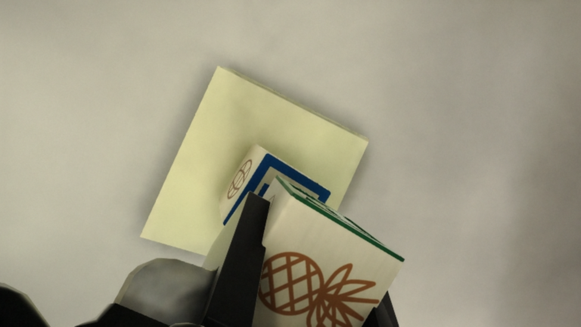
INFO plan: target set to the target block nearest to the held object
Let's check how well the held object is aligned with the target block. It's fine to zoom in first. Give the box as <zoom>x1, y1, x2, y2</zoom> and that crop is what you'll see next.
<zoom>130, 97, 360, 327</zoom>
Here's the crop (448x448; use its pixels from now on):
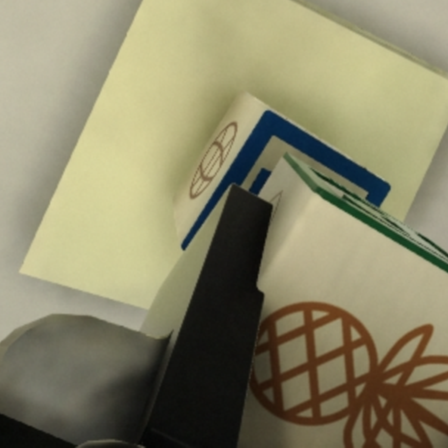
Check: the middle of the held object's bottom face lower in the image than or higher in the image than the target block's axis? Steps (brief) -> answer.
Leading end at (314, 279), target block at (291, 216)
Gap along the axis ≈ 18.6 mm
Pushed straight on, it lands at (286, 237)
Its miss has a component of 20.3 px down in the image
Scale that way ≈ 5.13 px/mm
Offset = 20.3 / 5.13 = 4.0 mm
Answer: lower
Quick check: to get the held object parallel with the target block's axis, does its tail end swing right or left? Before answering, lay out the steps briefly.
Leading end at (314, 279)
20 mm back along its center line: (342, 335)
If it were straight, that would be at (360, 348)
The difference has a component of 17.5 px left
At about 7.78 px/mm, that's 17.5 / 7.78 = 2.2 mm
Its tail end leans asin(2.2 / 20) = 6° that way, so its leading end points right
Answer: right
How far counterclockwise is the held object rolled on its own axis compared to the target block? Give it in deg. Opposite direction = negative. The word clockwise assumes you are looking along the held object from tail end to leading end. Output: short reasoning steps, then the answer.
Across its leading end, its midline runs from (265, 361) to (364, 199)
Matched to the target block, that would run from (265, 361) to (364, 198)
So it's rolled about 0°
Answer: 0
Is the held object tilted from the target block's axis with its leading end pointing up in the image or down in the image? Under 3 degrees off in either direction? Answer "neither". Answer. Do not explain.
down
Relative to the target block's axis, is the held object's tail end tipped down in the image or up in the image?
up
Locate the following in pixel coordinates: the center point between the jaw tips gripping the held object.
(323, 304)
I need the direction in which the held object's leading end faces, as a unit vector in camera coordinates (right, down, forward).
[-0.16, -0.09, 0.98]
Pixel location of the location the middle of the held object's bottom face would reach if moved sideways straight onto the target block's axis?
(320, 255)
